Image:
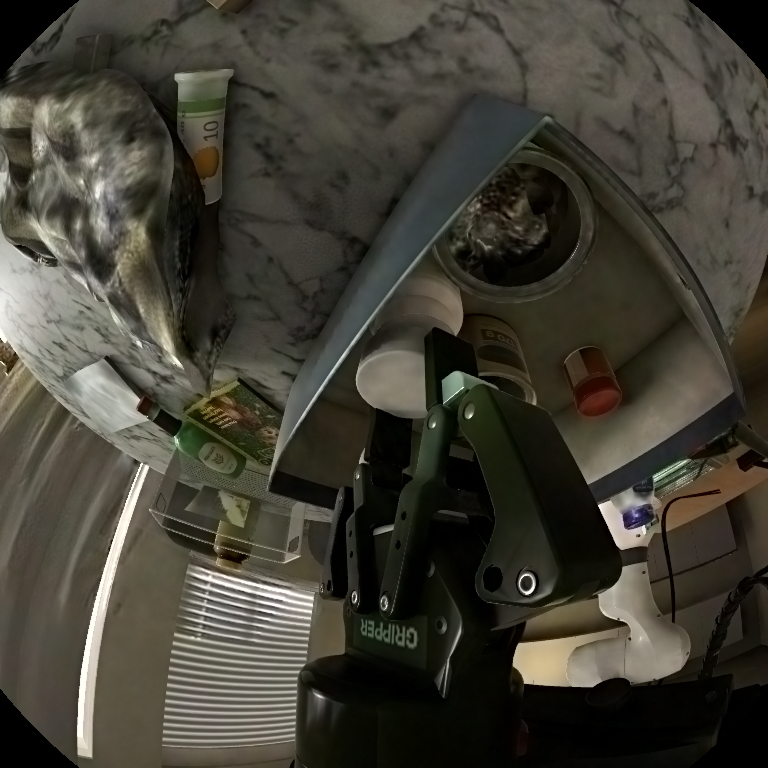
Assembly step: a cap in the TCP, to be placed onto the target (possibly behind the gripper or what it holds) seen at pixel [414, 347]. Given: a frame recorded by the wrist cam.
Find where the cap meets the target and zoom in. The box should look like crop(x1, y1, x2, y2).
crop(330, 250, 500, 420)
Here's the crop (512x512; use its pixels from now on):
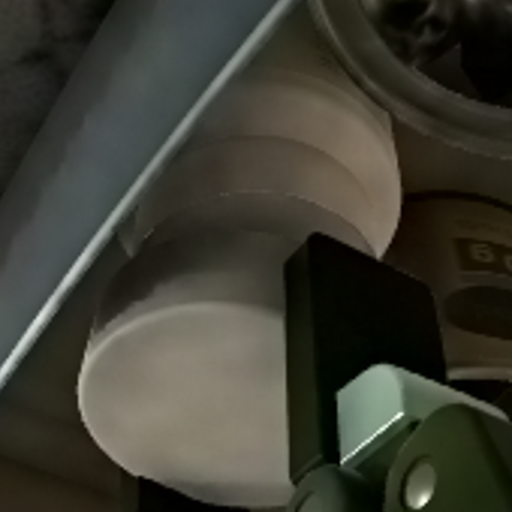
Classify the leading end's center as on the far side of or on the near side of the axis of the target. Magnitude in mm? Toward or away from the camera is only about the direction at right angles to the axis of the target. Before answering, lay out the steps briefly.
Leading end at (243,343), target at (255,293)
Gap along the axis ≈ 8.2 mm
Pushed straight on, it lands at (243,306)
Its miss has a component of 13.0 px to the far side
Scale that way ≈ 4.45 px/mm
Offset = 13.0 / 4.45 = 2.9 mm
So: 2.9 mm to the far side
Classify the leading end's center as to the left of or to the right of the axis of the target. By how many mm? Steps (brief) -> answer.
Leading end at (243,343), target at (255,293)
Gap along the axis ≈ 8.2 mm
Pushed straight on, it lands at (243,306)
Its miss has a component of 11.6 px left
Scale that way ≈ 6.23 px/mm
Offset = 11.6 / 6.23 = 1.9 mm
So: 1.9 mm left
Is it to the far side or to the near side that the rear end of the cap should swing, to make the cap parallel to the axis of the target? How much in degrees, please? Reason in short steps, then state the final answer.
If it were straight, the cap would be seen about 47° from end-on
It's seen about 47° from end-on
Its rear end leans 47 - 47 = 0°
So: 0 degrees
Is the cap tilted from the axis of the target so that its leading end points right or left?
right
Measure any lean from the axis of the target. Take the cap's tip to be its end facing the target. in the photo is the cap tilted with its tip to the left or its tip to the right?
right
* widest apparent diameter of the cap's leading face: 299 px
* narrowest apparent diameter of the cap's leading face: 205 px
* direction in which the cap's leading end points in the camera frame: [0.14, -0.77, 0.62]
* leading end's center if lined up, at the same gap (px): (255,330)
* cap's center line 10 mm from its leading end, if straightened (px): (242,391)
